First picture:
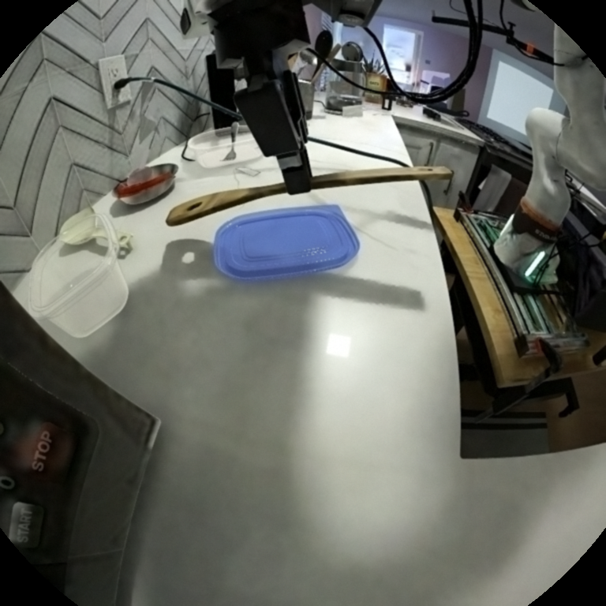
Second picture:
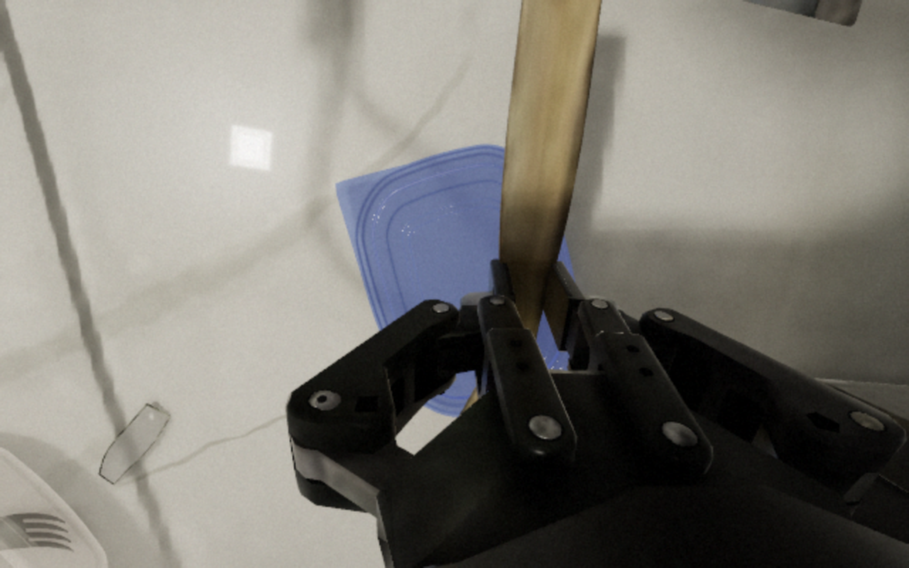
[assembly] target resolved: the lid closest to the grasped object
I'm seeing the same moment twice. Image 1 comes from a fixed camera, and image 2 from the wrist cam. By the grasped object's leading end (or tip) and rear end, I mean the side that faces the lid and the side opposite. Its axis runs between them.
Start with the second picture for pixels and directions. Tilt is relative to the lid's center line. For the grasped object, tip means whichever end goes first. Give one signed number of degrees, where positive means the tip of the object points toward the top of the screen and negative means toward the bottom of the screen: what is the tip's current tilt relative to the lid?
13.3

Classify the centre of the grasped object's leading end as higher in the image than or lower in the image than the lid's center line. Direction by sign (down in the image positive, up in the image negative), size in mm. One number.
-4.9

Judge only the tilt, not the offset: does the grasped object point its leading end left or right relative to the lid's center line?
Right
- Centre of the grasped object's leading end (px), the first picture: [286, 192]
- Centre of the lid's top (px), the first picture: [284, 235]
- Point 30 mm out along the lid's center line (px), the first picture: [284, 213]
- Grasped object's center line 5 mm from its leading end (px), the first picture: [284, 187]
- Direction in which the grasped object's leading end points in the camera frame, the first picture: [0.21, 0.70, 0.68]
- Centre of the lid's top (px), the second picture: [473, 290]
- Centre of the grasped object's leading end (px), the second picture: [525, 310]
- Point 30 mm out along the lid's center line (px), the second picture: [480, 302]
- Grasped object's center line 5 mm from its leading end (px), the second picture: [526, 315]
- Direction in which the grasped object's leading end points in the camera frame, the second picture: [0.02, -0.43, 0.90]
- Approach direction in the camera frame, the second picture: [-0.08, -0.21, 0.97]
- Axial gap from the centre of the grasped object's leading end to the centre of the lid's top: 62.5 mm
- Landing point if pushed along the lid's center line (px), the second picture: [498, 281]
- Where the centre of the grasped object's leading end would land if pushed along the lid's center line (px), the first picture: [287, 244]
